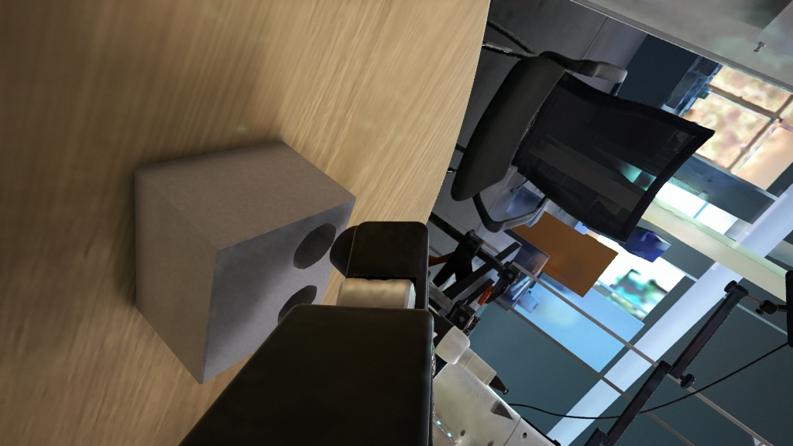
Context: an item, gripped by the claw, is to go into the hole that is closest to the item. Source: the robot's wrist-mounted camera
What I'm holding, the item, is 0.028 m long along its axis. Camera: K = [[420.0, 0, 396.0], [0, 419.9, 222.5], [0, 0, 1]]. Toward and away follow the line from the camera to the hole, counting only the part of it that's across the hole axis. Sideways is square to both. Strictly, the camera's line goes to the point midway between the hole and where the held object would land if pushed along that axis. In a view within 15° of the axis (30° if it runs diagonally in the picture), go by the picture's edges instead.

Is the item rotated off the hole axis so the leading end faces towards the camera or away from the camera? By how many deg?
away, 10°
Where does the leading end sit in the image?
[348, 246]
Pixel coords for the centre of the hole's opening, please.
[315, 246]
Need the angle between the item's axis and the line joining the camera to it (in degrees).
56°
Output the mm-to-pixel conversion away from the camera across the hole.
1.4
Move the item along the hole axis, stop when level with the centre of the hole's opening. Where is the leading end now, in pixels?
[328, 229]
